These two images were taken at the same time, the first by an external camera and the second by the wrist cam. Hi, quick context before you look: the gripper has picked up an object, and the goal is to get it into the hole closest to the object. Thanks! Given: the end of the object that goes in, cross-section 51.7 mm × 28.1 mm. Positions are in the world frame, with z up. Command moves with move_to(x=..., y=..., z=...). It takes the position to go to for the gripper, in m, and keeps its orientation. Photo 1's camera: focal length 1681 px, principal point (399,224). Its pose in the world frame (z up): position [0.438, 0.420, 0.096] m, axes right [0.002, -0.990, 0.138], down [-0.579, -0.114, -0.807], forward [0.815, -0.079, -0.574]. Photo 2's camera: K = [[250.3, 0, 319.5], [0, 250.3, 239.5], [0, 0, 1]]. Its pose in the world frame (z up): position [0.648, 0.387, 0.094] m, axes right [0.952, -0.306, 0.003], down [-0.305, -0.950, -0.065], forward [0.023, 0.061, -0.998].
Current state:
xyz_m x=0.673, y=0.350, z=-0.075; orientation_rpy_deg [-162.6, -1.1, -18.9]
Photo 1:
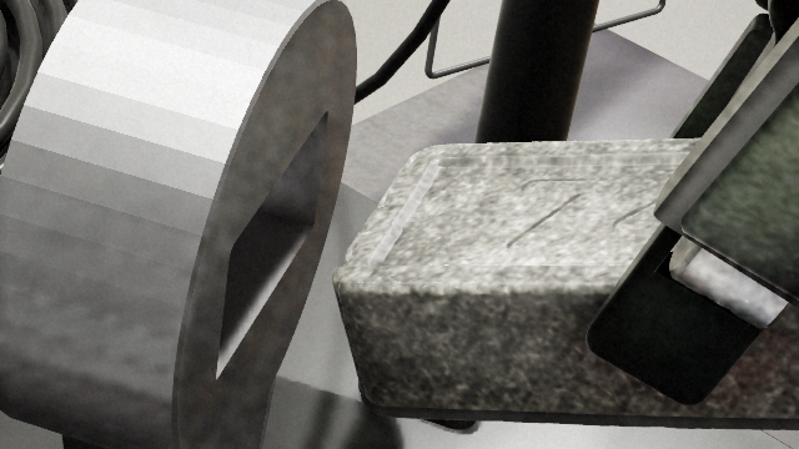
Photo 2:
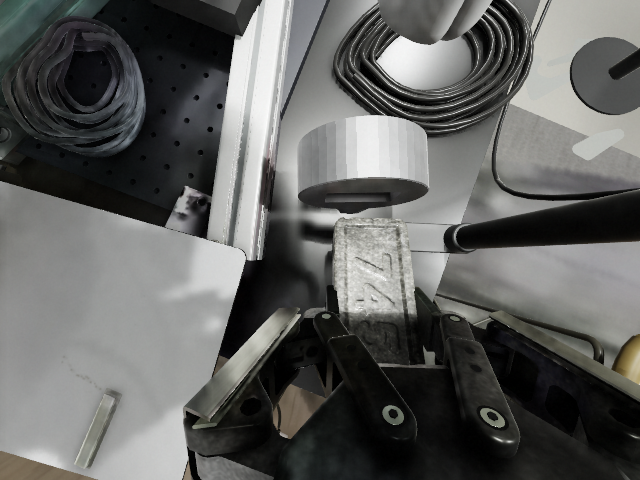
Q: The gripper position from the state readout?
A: x=0.673, y=0.350, z=-0.075
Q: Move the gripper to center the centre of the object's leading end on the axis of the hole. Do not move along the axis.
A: move_to(x=0.668, y=0.351, z=-0.070)
